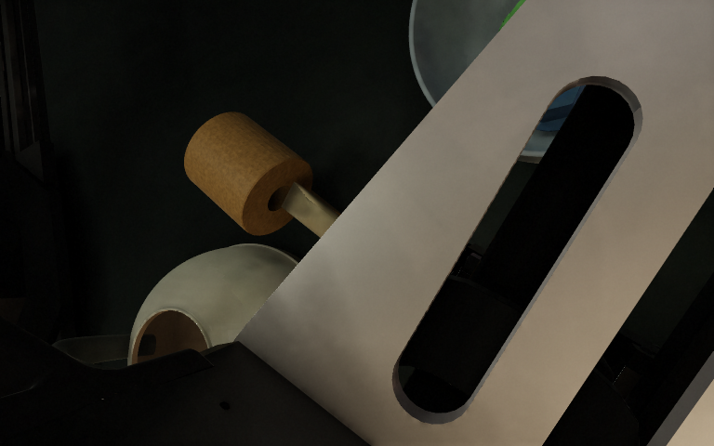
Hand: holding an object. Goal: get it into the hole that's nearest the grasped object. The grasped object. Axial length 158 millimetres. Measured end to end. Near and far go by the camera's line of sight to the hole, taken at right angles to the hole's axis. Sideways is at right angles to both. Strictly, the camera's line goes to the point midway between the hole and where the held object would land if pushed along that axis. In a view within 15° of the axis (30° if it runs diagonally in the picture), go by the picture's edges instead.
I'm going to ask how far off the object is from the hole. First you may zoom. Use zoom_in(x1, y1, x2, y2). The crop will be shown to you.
zoom_in(230, 150, 340, 260)
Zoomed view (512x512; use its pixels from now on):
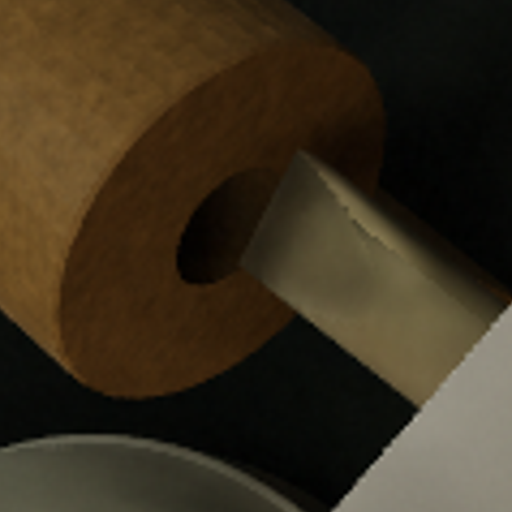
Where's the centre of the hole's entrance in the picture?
(230, 226)
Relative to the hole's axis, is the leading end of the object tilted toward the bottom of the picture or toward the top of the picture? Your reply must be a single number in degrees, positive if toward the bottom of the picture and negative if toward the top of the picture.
1
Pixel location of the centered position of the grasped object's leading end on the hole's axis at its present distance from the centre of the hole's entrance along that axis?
(237, 232)
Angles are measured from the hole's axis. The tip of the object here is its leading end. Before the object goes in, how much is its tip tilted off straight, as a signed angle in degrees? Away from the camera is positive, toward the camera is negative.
+14°
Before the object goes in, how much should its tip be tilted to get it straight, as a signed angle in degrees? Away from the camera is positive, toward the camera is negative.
-14°
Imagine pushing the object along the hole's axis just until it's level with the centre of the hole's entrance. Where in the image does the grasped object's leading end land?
(268, 202)
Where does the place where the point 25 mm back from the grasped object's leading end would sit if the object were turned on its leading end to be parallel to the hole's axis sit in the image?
(447, 349)
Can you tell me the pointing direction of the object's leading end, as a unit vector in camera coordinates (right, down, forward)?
[-0.62, -0.46, 0.63]
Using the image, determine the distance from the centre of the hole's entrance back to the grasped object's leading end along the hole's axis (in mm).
1 mm
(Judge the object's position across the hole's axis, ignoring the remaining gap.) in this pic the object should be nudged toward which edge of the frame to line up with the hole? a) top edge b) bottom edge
b
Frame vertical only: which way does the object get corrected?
Toward the bottom
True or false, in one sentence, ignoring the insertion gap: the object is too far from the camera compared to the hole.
True, it is too far from the camera.
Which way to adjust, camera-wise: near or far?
Near.
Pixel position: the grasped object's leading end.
(275, 208)
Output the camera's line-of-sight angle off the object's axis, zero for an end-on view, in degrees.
43°
